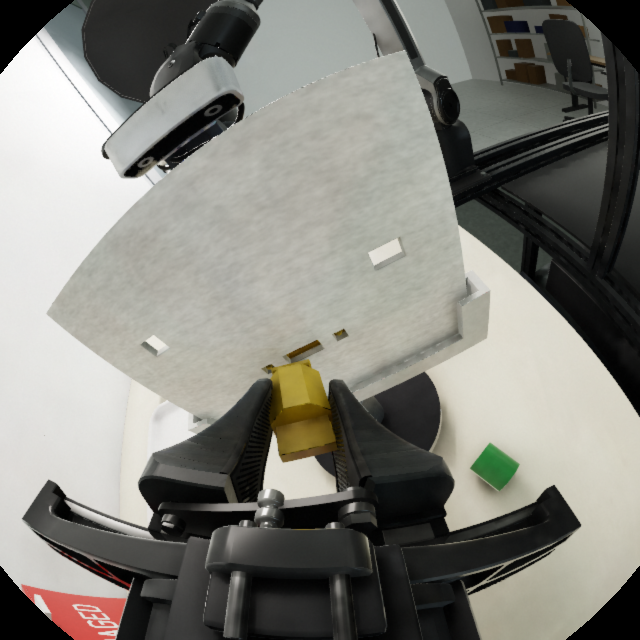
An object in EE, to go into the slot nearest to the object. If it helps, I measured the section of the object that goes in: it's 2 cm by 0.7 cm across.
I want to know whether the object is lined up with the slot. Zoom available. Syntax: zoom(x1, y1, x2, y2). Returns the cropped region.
zoom(190, 270, 410, 490)
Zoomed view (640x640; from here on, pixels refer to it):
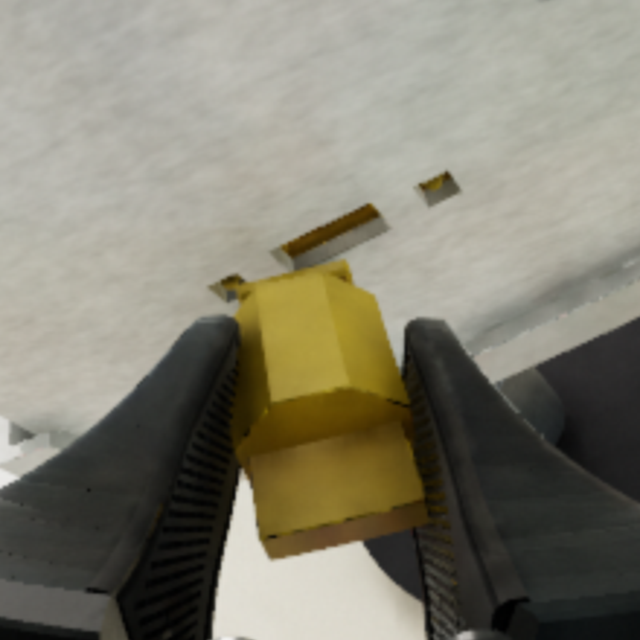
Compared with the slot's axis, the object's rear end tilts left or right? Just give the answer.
right
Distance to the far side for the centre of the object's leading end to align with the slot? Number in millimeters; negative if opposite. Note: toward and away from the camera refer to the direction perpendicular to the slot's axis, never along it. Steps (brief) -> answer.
Leading end at (294, 283), slot at (330, 241)
Gap along the axis ≈ 12.7 mm
Pushed straight in, it lands at (286, 229)
Its miss has a component of 19.3 px to the near side
Scale that way ≈ 3.43 px/mm
Offset = 19.3 / 3.43 = 5.6 mm
Final answer: 5.6
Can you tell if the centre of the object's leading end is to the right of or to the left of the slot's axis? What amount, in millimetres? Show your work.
Leading end at (294, 283), slot at (330, 241)
Gap along the axis ≈ 12.7 mm
Pushed straight in, it lands at (286, 229)
Its miss has a component of 41.5 px left
Scale that way ≈ 5.29 px/mm
Offset = 41.5 / 5.29 = 7.8 mm
Final answer: 7.8 mm left
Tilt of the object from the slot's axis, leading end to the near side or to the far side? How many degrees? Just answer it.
14° to the far side
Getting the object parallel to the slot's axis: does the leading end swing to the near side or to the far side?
near side
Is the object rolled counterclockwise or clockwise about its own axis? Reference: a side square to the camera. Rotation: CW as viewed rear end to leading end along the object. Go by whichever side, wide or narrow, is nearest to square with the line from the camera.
counterclockwise
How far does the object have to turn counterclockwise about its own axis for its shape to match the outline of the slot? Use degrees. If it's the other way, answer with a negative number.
21
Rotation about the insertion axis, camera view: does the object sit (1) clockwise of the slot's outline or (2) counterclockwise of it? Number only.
1
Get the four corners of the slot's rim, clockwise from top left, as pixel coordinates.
(270, 253), (369, 205), (390, 230), (294, 275)
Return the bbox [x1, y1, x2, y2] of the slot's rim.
[270, 205, 390, 275]
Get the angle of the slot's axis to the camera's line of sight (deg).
50
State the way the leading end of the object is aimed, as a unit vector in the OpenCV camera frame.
[-0.20, -0.48, 0.85]
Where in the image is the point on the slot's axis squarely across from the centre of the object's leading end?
(341, 294)
